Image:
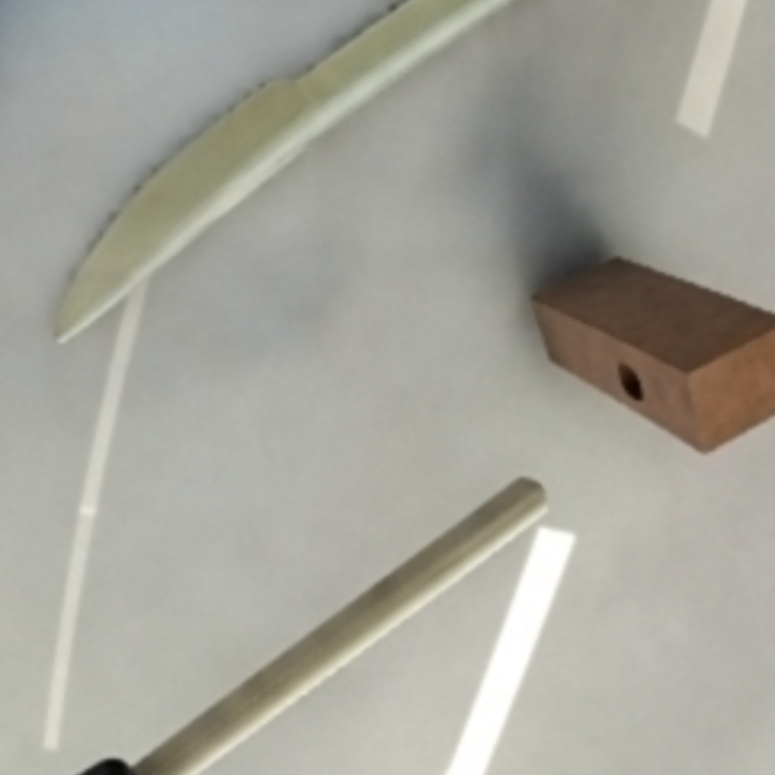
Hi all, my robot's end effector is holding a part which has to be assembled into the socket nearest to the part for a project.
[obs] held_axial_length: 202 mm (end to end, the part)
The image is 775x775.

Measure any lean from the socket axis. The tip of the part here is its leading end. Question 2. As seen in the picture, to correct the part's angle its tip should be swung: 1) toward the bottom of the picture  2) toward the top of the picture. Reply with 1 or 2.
1
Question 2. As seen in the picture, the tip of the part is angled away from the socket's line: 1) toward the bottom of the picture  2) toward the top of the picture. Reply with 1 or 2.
2
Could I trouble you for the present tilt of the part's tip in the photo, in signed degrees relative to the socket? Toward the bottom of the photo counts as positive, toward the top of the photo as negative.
-7.0°
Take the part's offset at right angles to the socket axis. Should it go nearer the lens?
No
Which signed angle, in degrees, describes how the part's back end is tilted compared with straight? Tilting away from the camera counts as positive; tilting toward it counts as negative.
-15.9°
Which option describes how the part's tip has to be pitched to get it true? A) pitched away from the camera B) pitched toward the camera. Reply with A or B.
B
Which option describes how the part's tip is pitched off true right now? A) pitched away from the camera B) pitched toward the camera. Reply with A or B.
A
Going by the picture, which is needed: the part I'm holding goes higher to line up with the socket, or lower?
higher
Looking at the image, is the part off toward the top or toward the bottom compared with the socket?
It's off toward the bottom of the image.
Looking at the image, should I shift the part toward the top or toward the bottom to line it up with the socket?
Shift it toward the top of the image.
